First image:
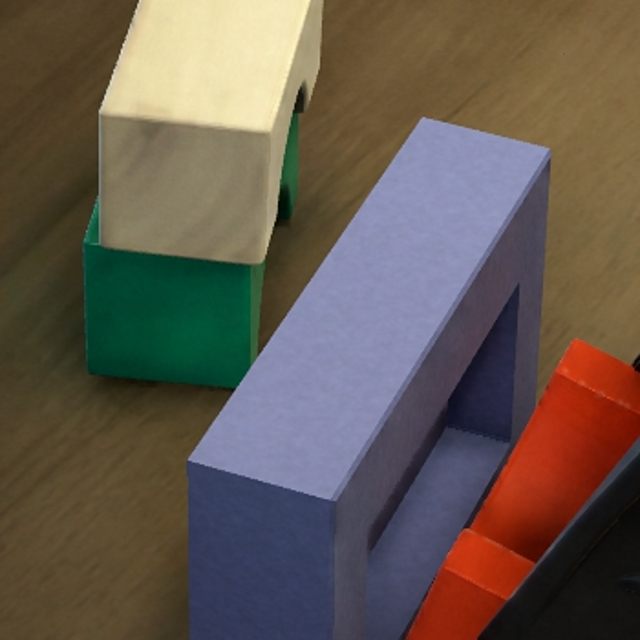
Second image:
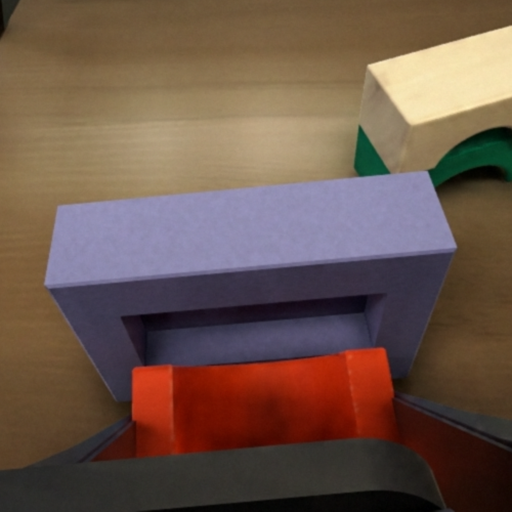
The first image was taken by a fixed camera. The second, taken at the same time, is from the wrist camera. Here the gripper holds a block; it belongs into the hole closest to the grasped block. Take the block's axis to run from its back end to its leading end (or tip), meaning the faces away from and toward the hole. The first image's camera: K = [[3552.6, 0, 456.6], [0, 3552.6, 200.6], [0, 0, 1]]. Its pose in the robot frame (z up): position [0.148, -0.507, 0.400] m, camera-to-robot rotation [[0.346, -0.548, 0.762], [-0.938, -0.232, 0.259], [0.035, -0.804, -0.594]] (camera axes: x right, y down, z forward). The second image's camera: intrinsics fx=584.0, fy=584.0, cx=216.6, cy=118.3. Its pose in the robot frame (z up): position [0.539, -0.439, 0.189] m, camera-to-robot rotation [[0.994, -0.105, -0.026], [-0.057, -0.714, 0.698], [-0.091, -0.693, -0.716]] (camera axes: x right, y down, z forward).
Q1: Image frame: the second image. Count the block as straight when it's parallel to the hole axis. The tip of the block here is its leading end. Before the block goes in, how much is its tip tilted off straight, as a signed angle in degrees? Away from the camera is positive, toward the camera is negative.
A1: -17°
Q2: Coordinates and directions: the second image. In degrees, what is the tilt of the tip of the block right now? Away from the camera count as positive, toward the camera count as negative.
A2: -17°
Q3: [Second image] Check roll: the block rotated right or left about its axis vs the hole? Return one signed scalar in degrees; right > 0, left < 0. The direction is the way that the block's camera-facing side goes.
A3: 1
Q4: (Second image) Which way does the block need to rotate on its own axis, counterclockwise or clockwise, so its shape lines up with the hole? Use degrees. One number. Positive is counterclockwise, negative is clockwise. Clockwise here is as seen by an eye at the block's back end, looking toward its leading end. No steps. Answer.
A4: 1
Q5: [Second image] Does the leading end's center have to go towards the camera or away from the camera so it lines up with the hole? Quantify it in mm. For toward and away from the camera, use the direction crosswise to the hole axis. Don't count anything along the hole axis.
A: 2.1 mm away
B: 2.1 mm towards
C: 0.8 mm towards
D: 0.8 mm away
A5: B
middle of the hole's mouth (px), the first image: (443, 485)
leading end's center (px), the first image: (479, 507)
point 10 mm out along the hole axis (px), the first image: (504, 502)
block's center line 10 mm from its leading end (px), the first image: (536, 538)
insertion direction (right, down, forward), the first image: [-0.93, -0.24, 0.27]
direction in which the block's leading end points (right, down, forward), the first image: [-0.88, -0.47, 0.09]
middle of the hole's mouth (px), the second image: (255, 334)
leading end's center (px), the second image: (257, 361)
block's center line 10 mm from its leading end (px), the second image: (261, 404)
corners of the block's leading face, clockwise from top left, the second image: (131, 365), (385, 346), (364, 357), (150, 373)
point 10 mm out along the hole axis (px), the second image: (259, 373)
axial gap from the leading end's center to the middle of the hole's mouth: 6.0 mm
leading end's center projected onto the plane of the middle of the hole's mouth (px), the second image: (255, 338)
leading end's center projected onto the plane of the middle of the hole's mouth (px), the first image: (442, 497)
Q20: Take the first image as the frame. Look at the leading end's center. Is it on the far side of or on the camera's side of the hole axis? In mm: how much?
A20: 1.3 mm to the far side
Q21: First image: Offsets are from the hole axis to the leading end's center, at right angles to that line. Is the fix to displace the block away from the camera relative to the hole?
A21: No
